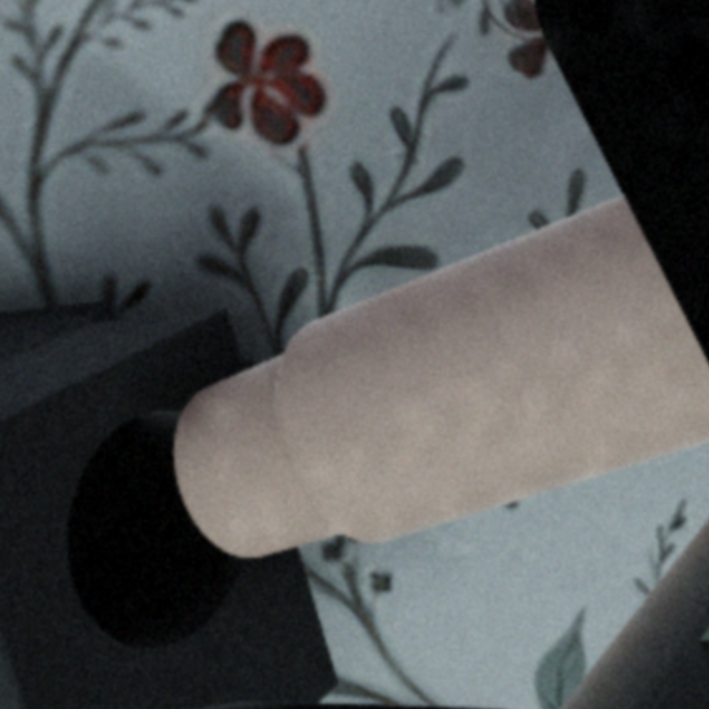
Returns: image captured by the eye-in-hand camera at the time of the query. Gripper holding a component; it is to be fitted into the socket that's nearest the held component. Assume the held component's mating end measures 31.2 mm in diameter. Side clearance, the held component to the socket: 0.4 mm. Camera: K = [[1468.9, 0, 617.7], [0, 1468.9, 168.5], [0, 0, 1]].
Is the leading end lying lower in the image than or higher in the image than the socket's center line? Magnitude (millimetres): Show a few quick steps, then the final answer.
Leading end at [232, 471], socket at [163, 527]
Gap along the axis ≈ 6.3 mm
Pushed straight in, it lands at [200, 472]
Its miss has a component of 53.8 px up in the image
Scale that way ≈ 7.31 px/mm
Offset = 53.8 / 7.31 = 7.4 mm
=> Higher, 7.4 mm
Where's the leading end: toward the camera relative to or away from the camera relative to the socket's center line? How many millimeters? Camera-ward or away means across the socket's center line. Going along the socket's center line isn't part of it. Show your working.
Leading end at [232, 471], socket at [163, 527]
Gap along the axis ≈ 6.3 mm
Pushed straight in, it lands at [200, 472]
Its miss has a component of 34.0 px away from the camera
Scale that way ≈ 5.46 px/mm
Offset = 34.0 / 5.46 = 6.2 mm
=> Away, 6.2 mm
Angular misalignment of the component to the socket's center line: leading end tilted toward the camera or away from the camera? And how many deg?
Toward, 5°
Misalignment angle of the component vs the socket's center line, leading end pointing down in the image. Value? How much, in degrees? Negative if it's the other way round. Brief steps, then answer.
Leading end at [232, 471]
50 mm back along its center line: [533, 364]
If it were straight, that would be at [525, 463]
The difference has a component of 100.1 px up in the image
At about 8.04 px/mm, that's 100.1 / 8.04 = 12.5 mm
Its back end leans asin(12.5 / 50) = 14° that way, so its leading end points down in the image
=> 14
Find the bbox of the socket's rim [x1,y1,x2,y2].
[67, 411, 247, 648]
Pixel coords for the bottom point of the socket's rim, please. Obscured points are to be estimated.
[157, 648]
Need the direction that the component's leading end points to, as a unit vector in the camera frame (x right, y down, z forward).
[-0.87, 0.35, 0.35]
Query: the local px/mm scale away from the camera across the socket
5.6
